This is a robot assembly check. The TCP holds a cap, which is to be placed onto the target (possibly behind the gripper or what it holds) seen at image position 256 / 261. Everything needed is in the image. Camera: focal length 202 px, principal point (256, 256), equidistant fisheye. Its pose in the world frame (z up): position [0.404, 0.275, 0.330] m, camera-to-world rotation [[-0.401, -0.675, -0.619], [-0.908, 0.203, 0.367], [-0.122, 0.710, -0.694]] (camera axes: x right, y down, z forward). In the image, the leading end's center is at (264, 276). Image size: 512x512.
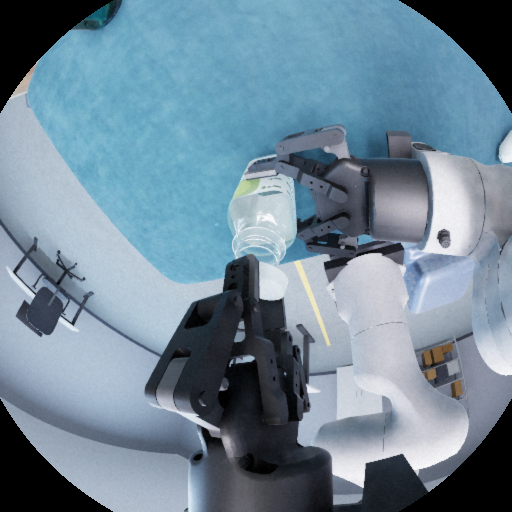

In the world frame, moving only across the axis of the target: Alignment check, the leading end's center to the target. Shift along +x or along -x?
+x
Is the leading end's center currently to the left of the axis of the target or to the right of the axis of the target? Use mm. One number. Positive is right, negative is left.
+7
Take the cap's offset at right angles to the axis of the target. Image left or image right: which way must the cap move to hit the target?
Image left
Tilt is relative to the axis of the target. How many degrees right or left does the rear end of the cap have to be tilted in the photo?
11° right.
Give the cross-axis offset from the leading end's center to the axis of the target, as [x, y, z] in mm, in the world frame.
[11.8, 1.8, 0.0]
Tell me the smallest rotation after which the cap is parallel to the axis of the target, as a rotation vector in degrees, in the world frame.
[14, 4, 0]
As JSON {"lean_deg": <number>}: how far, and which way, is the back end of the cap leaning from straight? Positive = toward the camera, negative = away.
{"lean_deg": -10}
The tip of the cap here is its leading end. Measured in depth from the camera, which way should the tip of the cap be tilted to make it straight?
Away from the camera
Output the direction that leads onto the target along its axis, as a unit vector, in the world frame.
[0.00, 0.00, -1.00]
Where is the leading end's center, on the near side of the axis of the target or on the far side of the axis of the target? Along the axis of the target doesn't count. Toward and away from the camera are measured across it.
Far side
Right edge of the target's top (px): (277, 264)
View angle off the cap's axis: 62°
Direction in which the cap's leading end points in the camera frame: [0.32, -0.78, 0.54]
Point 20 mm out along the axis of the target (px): (253, 282)
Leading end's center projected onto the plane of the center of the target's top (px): (264, 270)
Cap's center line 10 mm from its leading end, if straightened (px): (262, 286)
